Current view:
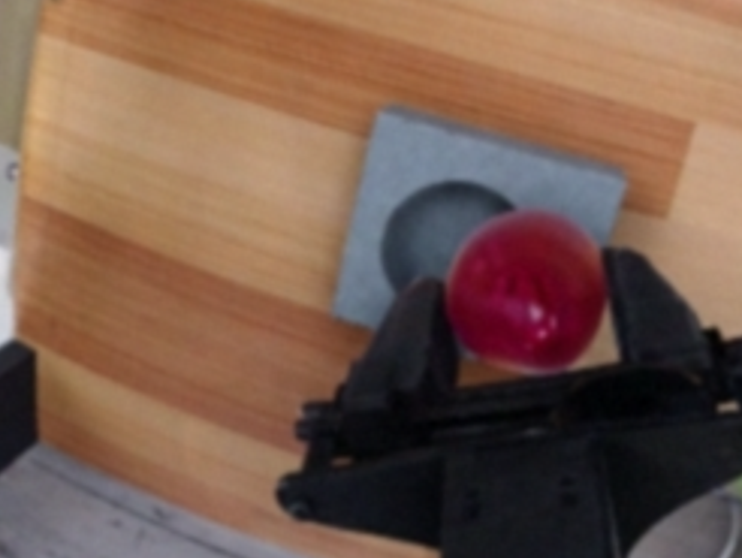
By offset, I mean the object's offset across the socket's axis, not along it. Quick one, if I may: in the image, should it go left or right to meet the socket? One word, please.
left
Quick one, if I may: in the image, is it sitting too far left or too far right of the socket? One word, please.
right
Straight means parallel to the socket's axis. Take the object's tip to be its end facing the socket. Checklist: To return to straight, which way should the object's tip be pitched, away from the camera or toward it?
The tip should be pitched 6° toward the camera.
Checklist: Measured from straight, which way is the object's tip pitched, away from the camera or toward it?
The tip is pitched 6° away from the camera.
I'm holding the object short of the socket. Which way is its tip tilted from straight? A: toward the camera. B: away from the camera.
B
